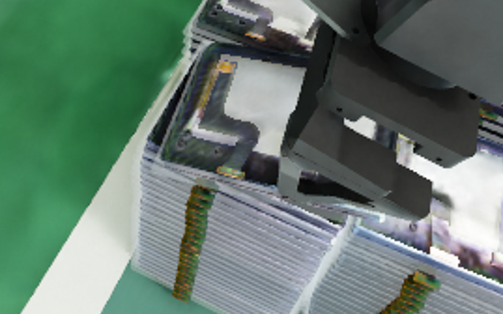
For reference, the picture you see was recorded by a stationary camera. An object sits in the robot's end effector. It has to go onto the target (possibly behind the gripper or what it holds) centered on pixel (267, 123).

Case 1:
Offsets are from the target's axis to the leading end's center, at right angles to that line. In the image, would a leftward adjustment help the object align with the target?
Yes
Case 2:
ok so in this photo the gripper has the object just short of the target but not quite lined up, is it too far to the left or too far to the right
too far to the right
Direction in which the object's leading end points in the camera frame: [0.16, 0.67, 0.72]
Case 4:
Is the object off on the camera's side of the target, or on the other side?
the camera's side
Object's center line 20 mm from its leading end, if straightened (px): (291, 104)
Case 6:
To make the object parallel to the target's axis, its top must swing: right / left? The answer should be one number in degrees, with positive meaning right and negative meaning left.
10
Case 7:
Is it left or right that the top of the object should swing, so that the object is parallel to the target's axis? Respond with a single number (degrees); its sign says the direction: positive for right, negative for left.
10
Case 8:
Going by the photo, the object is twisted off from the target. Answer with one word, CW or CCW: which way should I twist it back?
CW
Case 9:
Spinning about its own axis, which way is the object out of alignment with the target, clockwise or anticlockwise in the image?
It's out anticlockwise.
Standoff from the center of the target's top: 18 mm
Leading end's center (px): (285, 124)
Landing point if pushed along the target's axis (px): (280, 141)
